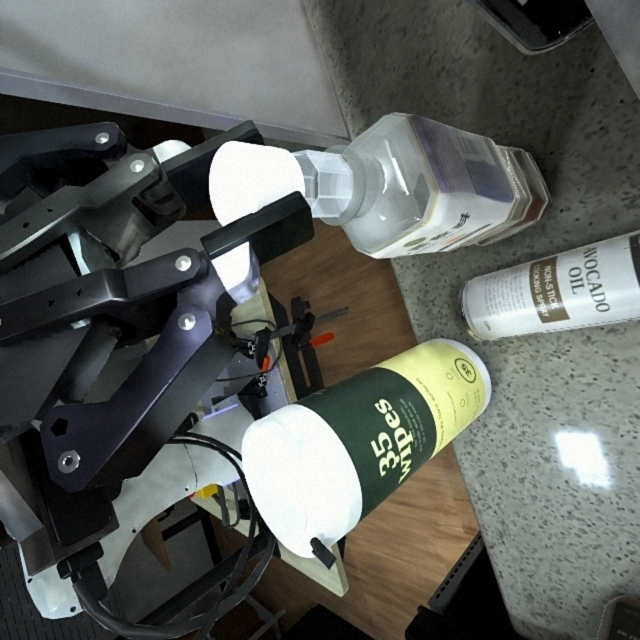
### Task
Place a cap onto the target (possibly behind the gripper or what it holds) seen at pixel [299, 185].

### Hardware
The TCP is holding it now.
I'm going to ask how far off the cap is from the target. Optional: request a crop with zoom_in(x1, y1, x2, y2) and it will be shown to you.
zoom_in(200, 110, 350, 260)
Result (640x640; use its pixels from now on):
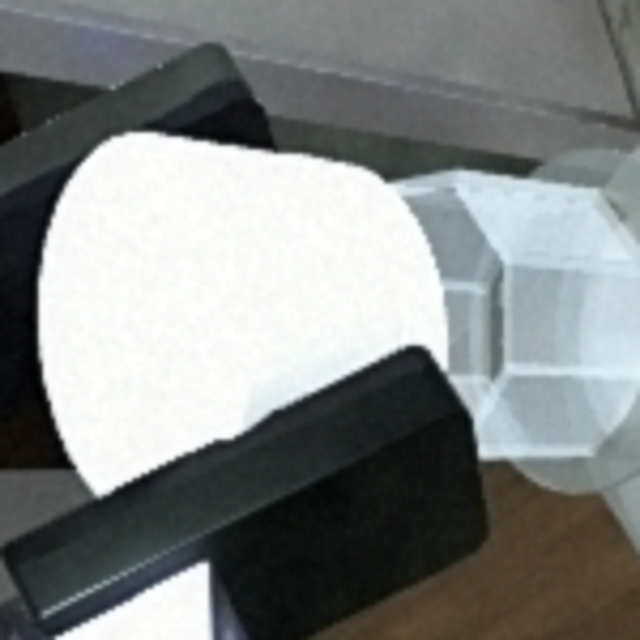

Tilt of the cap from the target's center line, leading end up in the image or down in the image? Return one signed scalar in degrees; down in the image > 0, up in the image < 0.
1

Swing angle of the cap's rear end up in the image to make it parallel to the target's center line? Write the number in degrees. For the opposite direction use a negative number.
-1

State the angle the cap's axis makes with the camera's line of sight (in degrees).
52 degrees

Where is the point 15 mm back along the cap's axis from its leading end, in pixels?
(191, 343)

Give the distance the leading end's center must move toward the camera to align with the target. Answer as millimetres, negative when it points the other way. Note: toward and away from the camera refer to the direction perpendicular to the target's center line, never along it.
2.3

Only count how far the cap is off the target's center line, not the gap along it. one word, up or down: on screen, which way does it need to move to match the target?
up

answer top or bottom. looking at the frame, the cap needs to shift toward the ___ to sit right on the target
top

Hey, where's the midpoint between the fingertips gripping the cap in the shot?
(366, 296)

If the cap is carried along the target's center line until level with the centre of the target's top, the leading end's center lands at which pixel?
(405, 358)

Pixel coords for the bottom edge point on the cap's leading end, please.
(326, 532)

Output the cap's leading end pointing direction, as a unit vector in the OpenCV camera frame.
[0.70, -0.19, 0.68]

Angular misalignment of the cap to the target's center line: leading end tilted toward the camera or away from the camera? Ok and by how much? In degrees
Away, 2 degrees

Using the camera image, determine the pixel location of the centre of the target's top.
(422, 321)

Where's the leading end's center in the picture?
(331, 354)
